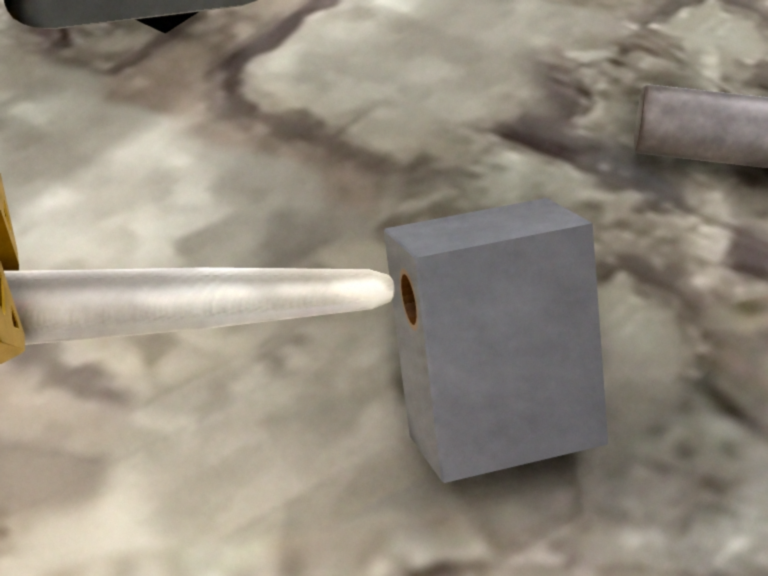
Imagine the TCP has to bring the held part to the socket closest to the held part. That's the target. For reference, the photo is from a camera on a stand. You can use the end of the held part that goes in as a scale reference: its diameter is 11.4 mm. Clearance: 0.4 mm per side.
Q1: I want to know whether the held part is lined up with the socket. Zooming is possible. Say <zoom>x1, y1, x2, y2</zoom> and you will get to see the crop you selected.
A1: <zoom>180, 180, 450, 450</zoom>
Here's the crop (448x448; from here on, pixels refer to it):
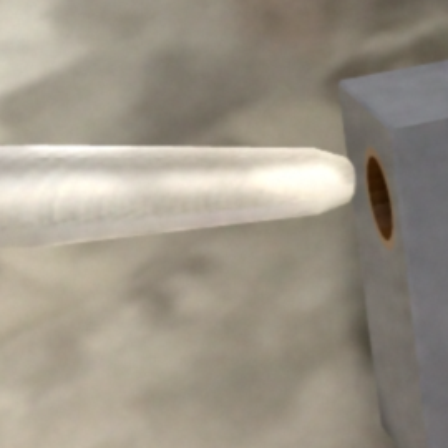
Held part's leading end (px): [350, 179]
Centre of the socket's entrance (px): [379, 198]
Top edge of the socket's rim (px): [370, 155]
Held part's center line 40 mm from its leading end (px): [64, 192]
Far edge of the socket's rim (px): [370, 200]
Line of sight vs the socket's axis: 77°
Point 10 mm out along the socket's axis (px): [311, 212]
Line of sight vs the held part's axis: 72°
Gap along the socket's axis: 4.8 mm
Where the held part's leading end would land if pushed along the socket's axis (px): [383, 173]

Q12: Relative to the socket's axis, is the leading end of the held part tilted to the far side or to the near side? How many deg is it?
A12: Far side, 6°

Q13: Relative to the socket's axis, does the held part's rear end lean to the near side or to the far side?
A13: Near side

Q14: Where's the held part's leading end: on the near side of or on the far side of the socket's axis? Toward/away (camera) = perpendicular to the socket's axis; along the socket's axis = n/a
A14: Near side

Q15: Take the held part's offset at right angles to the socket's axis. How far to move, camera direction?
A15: 5.6 mm away from the camera.

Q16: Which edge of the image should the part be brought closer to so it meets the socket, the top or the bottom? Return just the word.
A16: bottom

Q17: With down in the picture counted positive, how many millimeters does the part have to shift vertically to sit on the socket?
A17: 3.4 mm

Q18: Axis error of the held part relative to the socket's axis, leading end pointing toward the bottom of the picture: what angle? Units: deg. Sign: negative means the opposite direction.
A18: 8
